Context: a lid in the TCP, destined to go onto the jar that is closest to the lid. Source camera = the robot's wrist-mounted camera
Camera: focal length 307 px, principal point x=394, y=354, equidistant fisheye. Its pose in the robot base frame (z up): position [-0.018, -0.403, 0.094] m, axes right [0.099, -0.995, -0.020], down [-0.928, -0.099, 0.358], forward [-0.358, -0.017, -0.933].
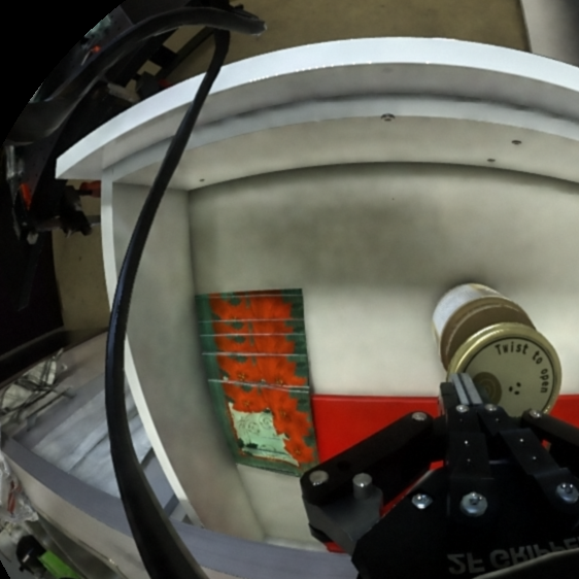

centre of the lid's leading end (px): x=504, y=382
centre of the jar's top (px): x=496, y=355
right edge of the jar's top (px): x=540, y=355
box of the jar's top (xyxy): [448, 306, 540, 398]
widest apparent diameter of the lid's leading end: 120 px
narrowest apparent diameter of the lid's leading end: 104 px
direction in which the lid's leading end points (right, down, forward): [0.01, -0.27, 0.96]
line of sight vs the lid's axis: 29°
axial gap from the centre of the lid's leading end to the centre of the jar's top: 27.4 mm
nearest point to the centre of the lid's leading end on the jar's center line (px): x=509, y=371
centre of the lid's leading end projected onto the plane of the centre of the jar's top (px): x=492, y=364
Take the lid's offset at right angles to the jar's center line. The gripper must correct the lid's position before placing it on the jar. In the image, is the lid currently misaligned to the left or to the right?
To the left
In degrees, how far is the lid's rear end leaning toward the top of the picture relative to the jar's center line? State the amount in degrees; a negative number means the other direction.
5
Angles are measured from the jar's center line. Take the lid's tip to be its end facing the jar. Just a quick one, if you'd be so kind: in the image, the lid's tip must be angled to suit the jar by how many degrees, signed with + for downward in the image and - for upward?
-5°
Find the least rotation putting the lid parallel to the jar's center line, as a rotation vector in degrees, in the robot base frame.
[0, -5, 0]
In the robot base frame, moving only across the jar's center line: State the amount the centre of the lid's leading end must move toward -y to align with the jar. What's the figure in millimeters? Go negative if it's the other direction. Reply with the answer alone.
1.2
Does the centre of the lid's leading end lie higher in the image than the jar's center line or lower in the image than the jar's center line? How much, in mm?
lower, 7.0 mm
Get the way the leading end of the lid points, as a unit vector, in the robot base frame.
[-0.09, 0.00, -1.00]
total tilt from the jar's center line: 5°
